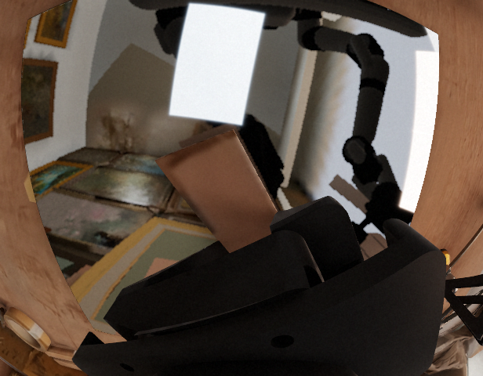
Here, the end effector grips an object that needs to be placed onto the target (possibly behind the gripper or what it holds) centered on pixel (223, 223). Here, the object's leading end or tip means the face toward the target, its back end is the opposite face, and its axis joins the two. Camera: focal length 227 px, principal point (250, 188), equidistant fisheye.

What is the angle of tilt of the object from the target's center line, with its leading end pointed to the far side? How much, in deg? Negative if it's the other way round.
-5
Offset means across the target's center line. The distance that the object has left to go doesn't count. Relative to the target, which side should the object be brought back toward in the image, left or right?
Left
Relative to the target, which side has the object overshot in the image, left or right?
Right
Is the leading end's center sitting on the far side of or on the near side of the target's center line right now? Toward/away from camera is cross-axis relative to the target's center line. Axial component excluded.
Near side
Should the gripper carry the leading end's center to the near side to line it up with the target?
No
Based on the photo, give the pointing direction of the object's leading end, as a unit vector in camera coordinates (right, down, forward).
[-0.09, -0.43, 0.90]
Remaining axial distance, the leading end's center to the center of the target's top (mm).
22.0 mm
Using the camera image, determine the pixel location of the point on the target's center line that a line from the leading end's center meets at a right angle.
(222, 241)
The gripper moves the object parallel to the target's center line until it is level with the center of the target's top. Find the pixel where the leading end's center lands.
(243, 209)
